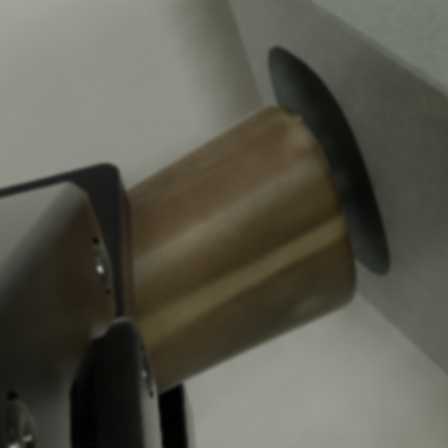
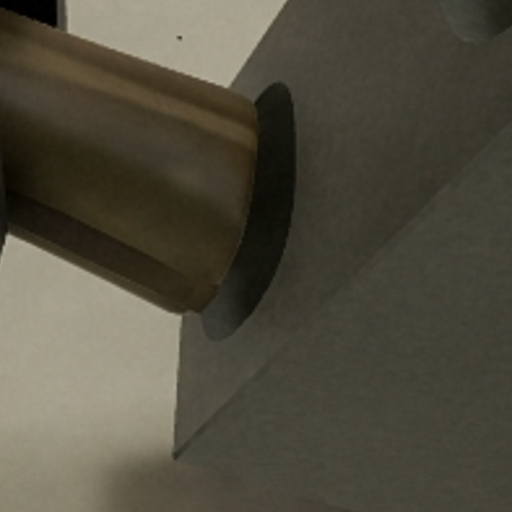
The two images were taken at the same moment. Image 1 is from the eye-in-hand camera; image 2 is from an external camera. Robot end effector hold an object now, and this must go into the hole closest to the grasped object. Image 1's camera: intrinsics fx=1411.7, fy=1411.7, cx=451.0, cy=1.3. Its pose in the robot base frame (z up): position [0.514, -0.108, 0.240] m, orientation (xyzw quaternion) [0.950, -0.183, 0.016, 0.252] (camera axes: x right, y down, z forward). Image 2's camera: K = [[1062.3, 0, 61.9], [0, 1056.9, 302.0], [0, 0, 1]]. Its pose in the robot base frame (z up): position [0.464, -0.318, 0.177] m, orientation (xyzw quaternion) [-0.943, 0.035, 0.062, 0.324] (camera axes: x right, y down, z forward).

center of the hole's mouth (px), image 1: (328, 163)
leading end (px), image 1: (317, 202)
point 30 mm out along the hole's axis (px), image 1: (146, 268)
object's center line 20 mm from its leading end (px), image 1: (195, 265)
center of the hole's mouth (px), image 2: (244, 209)
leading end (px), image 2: (223, 208)
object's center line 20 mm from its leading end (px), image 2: (82, 150)
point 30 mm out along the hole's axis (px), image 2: (35, 138)
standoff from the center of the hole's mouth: 4 mm
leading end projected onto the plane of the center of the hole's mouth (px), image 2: (252, 218)
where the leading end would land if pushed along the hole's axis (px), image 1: (342, 187)

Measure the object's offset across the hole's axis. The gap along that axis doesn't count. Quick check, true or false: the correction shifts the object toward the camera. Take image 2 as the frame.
False

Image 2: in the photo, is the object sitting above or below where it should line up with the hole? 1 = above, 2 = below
2

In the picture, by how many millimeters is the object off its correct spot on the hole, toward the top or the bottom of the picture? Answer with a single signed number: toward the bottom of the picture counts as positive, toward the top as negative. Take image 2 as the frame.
+1 mm

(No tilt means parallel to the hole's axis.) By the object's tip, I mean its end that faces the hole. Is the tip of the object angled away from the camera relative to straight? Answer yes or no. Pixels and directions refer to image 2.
no

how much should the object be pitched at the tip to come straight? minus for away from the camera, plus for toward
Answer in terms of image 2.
-2°

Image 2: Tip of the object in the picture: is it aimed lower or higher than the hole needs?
lower

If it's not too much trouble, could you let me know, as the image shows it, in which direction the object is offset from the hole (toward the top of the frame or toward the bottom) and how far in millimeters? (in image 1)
Toward the bottom of the frame, 4 mm

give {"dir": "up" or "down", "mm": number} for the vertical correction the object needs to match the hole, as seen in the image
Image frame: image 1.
{"dir": "up", "mm": 4}

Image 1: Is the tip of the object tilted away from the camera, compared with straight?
Yes

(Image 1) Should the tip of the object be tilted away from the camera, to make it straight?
No
